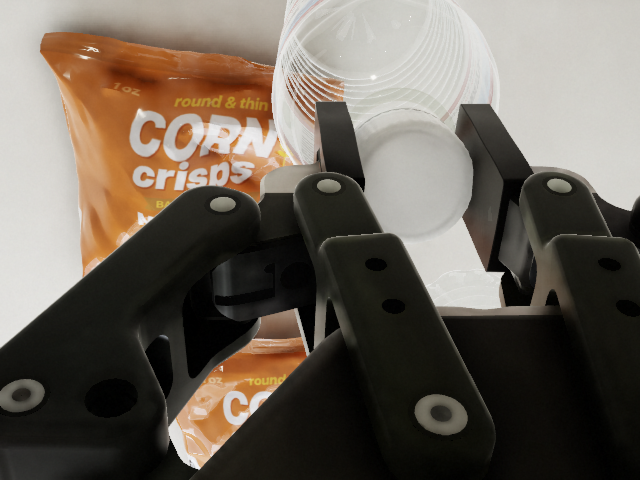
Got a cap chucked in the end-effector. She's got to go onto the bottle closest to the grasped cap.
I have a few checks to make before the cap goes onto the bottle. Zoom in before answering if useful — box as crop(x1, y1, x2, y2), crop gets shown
crop(270, 20, 500, 250)
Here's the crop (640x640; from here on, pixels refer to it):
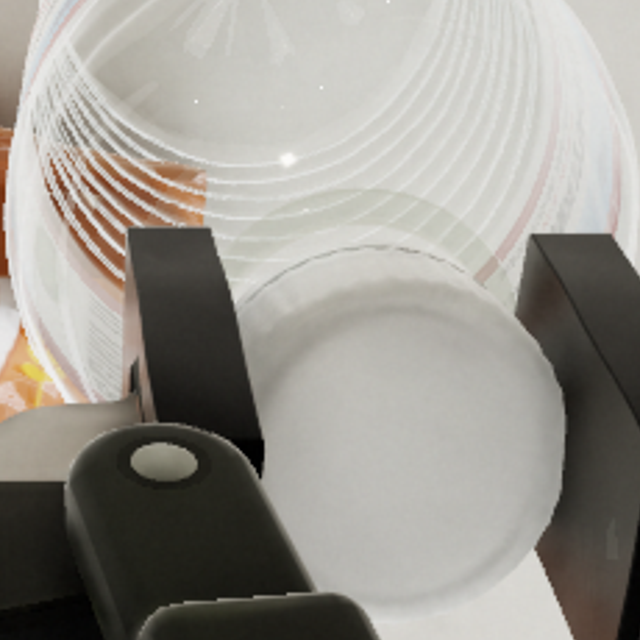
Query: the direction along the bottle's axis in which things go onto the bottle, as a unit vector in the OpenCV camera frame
[-0.01, -0.48, 0.88]
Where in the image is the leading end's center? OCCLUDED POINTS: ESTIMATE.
(363, 411)
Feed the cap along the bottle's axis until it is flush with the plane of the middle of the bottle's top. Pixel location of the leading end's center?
(349, 358)
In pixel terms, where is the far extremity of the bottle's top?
(393, 505)
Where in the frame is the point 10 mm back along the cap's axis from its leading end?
(384, 444)
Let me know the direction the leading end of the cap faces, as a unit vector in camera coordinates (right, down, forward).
[-0.06, -0.35, 0.93]
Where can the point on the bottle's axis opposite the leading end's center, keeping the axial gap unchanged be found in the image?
(368, 411)
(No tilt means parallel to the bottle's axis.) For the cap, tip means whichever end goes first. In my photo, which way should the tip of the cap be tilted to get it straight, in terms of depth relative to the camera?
Toward the camera
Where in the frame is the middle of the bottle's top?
(354, 358)
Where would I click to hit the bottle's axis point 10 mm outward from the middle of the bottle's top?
(366, 403)
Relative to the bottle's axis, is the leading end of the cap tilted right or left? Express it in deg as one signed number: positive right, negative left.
-5.3
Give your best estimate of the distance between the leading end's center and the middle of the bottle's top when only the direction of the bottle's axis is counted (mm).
11.7 mm
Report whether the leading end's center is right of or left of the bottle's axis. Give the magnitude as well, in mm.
left, 0.4 mm
